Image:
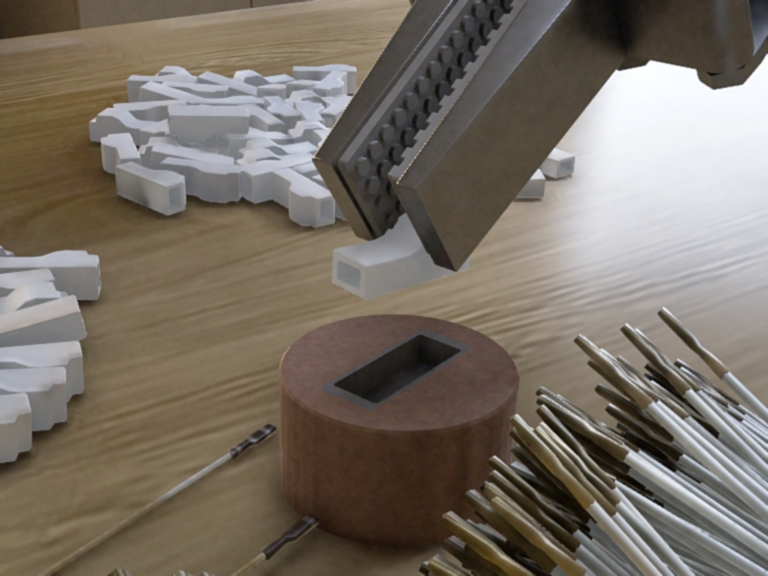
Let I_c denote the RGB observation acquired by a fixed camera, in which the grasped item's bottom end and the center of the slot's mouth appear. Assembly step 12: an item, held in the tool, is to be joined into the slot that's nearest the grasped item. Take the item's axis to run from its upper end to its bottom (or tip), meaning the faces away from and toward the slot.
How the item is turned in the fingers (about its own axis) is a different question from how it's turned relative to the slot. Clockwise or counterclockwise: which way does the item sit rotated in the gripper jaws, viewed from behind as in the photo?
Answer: Clockwise
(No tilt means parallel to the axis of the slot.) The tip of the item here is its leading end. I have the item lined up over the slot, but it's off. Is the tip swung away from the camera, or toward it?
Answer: Toward the camera.
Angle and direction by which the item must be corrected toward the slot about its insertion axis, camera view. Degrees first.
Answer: 9° counterclockwise
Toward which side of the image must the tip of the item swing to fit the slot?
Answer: Right
